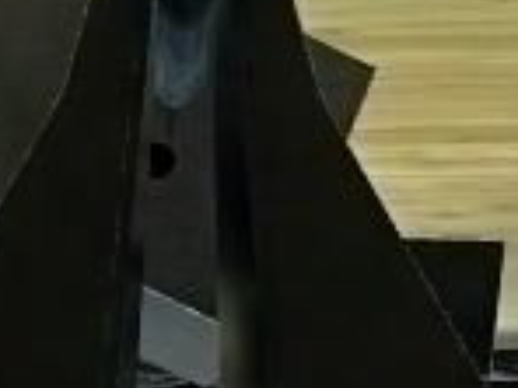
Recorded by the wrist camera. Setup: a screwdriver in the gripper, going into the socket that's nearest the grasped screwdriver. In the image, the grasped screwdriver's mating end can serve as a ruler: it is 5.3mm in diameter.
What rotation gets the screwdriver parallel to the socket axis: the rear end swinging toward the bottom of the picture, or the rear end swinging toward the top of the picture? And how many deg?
up, 6°
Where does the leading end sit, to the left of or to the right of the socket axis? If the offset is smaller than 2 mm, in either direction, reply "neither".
neither
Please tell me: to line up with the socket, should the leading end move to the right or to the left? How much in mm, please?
0 mm
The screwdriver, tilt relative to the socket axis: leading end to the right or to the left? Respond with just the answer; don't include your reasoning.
right
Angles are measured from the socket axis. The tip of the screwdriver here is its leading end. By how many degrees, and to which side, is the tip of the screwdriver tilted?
11° to the right
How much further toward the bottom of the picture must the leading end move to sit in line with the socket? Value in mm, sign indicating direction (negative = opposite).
0
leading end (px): (169, 138)
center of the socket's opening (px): (157, 160)
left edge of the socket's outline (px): (138, 159)
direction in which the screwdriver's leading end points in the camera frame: [0.03, 0.23, 0.97]
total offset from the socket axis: 0 mm
